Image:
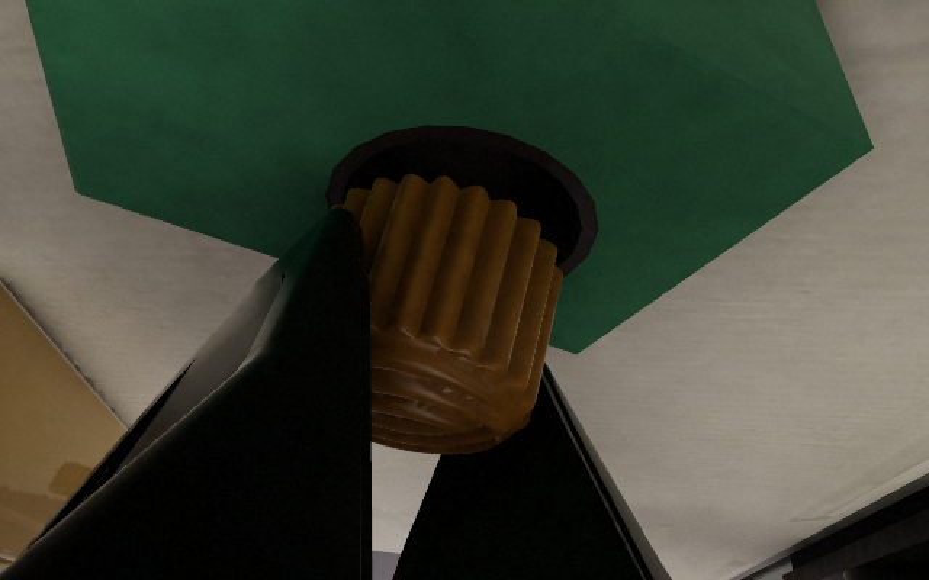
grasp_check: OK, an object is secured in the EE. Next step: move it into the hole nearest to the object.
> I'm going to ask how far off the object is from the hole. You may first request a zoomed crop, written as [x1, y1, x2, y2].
[180, 10, 670, 500]
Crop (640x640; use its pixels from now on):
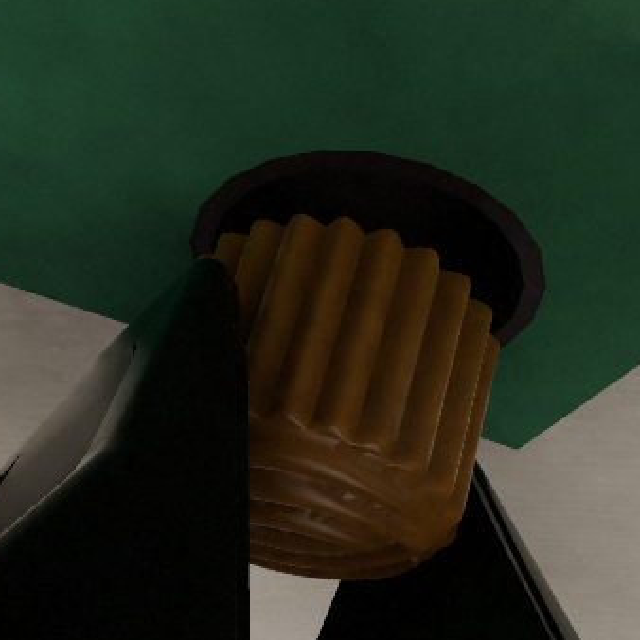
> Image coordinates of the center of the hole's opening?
(365, 281)
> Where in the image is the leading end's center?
(341, 329)
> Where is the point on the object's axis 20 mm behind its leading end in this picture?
(288, 510)
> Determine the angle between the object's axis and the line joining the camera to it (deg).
48 degrees
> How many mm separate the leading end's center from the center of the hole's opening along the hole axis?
5.9 mm
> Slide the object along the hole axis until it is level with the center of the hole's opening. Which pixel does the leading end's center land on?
(350, 282)
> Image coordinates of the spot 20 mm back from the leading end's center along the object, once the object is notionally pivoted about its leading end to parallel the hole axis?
(306, 525)
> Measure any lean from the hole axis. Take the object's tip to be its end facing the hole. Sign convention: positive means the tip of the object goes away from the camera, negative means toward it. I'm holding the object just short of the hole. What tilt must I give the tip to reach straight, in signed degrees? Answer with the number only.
-6
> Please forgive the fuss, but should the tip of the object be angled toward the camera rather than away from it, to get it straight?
Yes
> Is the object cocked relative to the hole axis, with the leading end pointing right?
yes
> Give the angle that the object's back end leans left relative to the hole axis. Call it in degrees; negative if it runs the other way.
5
